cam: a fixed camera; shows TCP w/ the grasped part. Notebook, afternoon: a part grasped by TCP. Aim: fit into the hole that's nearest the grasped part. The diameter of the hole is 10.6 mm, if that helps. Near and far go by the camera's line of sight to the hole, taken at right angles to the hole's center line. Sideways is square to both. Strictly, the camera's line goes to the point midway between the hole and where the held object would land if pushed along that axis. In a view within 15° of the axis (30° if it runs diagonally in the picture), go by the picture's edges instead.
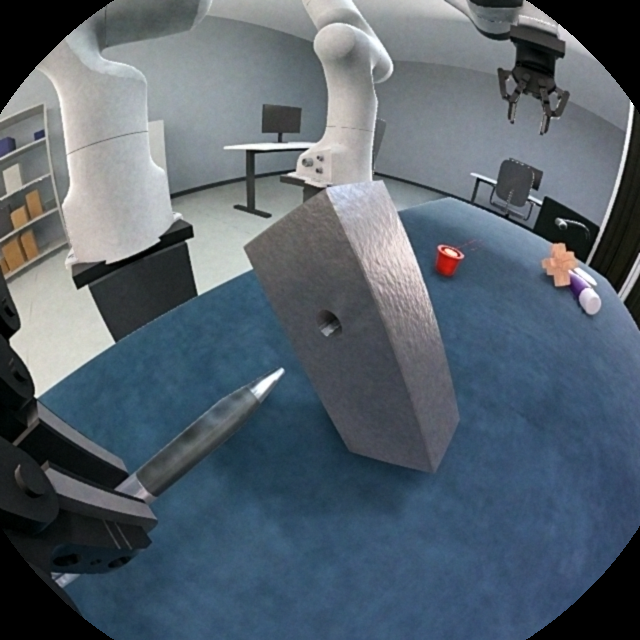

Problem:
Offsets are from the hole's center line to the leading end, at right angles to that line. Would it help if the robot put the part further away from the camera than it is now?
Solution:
No
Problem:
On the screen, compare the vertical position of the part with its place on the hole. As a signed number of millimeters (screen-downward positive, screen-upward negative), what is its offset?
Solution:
+2.0 mm
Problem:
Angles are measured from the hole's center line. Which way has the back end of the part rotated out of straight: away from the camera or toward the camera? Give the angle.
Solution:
Away from the camera, 6°
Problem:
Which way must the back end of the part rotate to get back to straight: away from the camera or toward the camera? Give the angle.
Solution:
Toward the camera, 6°
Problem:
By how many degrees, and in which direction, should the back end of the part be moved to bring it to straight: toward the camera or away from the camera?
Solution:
6°, toward the camera
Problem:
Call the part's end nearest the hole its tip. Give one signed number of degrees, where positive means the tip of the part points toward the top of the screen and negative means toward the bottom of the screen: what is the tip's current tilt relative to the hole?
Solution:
2
